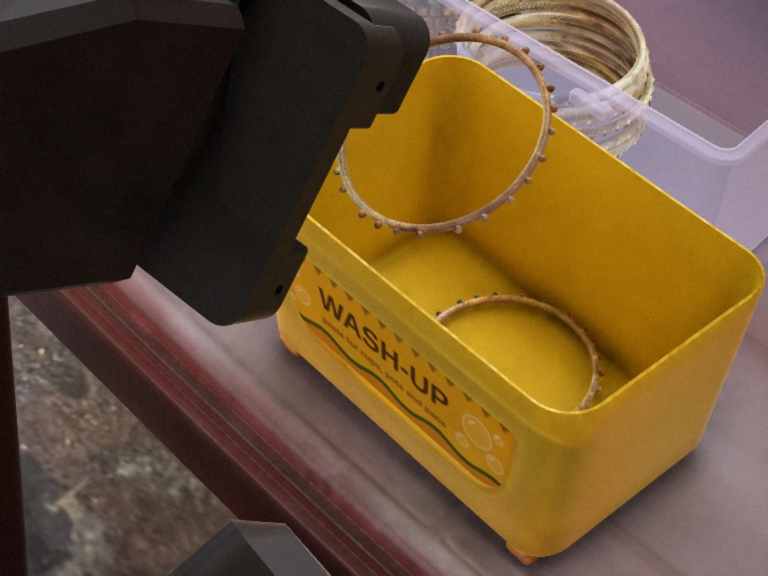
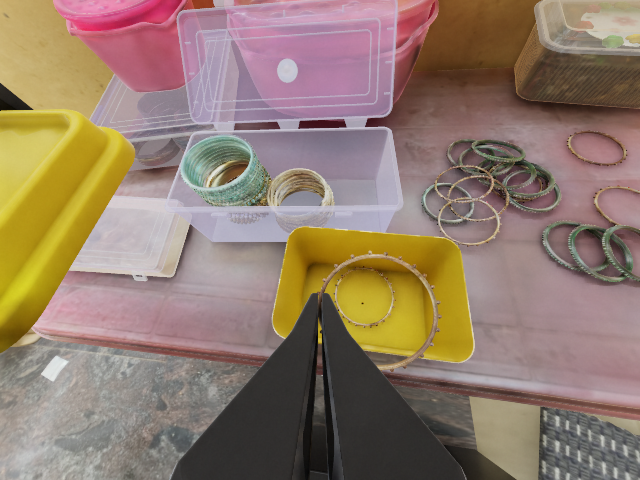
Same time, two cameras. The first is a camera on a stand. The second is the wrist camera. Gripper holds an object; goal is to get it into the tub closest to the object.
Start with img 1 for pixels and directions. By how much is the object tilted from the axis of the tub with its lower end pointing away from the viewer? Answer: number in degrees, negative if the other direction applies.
20
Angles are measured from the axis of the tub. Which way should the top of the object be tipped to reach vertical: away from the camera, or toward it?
away
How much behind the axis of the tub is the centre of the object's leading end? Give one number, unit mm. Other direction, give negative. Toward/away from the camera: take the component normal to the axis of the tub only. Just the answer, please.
-18.0
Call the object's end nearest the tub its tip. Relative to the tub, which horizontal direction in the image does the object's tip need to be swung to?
Left
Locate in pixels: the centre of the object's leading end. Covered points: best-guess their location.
(444, 133)
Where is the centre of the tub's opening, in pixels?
(503, 217)
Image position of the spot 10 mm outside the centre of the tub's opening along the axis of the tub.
(506, 189)
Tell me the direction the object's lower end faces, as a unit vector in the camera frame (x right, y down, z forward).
[0.37, 0.41, 0.83]
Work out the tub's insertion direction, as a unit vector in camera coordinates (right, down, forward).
[-0.03, 0.70, 0.72]
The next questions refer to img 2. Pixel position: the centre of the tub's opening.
(368, 284)
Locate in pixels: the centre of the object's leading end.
(374, 311)
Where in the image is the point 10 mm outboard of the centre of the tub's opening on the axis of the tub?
(370, 280)
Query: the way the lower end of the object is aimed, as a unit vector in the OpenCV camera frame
[0.19, -0.05, 0.98]
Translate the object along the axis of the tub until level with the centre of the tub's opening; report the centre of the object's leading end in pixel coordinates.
(366, 321)
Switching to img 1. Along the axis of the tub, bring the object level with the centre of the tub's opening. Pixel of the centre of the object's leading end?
(435, 258)
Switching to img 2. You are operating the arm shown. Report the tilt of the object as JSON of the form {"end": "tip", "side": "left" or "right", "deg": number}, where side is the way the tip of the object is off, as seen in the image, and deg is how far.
{"end": "tip", "side": "right", "deg": 7}
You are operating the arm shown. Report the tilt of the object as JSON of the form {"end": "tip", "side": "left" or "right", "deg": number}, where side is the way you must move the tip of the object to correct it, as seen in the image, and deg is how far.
{"end": "tip", "side": "left", "deg": 7}
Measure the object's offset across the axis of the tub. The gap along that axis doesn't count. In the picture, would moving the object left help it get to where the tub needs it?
No
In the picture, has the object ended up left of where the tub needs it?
Yes
